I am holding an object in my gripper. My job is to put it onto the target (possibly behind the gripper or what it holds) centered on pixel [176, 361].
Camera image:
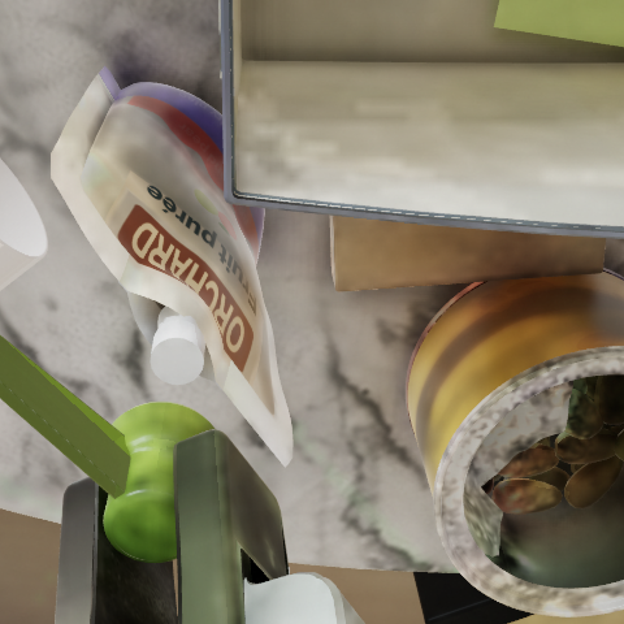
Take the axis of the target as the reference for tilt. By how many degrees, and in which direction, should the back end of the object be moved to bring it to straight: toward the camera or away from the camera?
3°, toward the camera

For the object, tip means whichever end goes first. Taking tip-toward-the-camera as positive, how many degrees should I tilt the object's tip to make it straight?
-3 degrees

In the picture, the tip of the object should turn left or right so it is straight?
left

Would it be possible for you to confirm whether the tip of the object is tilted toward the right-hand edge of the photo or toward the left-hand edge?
It is tilted toward the right-hand edge.

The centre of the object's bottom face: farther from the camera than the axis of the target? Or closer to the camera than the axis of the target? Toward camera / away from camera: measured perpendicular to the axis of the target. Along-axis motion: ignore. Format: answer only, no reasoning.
Closer

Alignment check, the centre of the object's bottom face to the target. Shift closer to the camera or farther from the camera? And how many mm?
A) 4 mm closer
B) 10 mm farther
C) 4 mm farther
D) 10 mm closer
C
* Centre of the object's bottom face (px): [165, 443]
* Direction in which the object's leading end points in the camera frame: [0.02, -0.54, 0.84]
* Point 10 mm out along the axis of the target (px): [174, 388]
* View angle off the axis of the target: 28°
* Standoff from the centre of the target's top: 34 mm
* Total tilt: 3°
